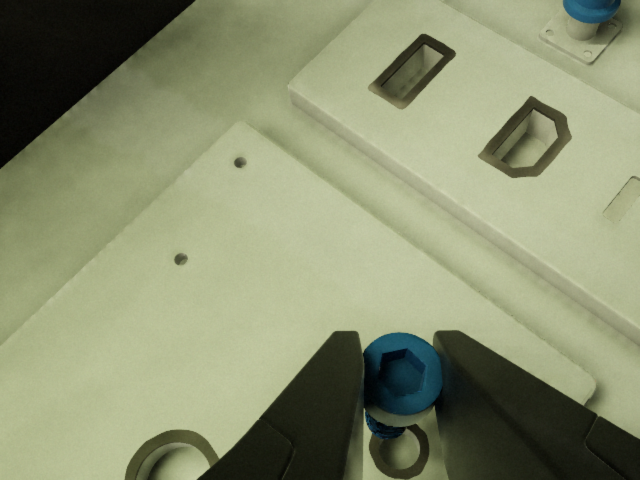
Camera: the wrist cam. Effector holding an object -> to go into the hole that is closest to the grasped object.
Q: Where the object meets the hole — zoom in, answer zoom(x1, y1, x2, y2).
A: zoom(310, 330, 450, 470)
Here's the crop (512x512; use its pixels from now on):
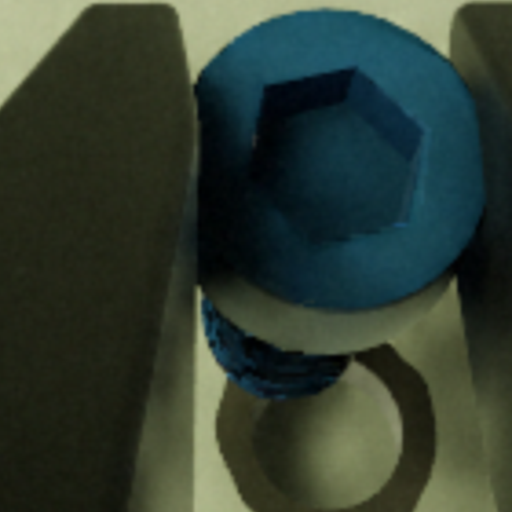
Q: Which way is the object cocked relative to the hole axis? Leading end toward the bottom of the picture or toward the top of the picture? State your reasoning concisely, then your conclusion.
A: Leading end at (281, 317)
20 mm back along its center line: (317, 208)
If it were straight, that would be at (280, 238)
The difference has a component of 29.3 px toward the top of the picture
At about 22.89 px/mm, that's 29.3 / 22.89 = 1.3 mm
Its back end leans asin(1.3 / 20) = 4° that way, so its leading end points toward the bottom of the picture
Final answer: down
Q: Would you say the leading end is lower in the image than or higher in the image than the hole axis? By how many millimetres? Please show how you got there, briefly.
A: Leading end at (281, 317), hole at (326, 430)
Gap along the axis ≈ 20.6 mm
Pushed straight in, it lands at (281, 378)
Its miss has a component of 52.1 px toward the top of the picture
Scale that way ≈ 17.7 px/mm
Offset = 52.1 / 17.7 = 2.9 mm
Final answer: 2.9 mm higher
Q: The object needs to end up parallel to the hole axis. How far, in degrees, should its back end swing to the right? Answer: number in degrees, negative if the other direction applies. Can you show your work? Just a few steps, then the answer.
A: Leading end at (281, 317)
20 mm back along its center line: (317, 208)
If it were straight, that would be at (280, 238)
The difference has a component of 38.0 px to the right
At about 22.9 px/mm, that's 38.0 / 22.9 = 1.7 mm
Its back end leans asin(1.7 / 20) = 5° that way, so its leading end points to the left
Final answer: -5
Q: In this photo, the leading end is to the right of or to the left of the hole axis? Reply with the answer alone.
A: left
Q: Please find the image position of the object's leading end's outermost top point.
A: (277, 237)
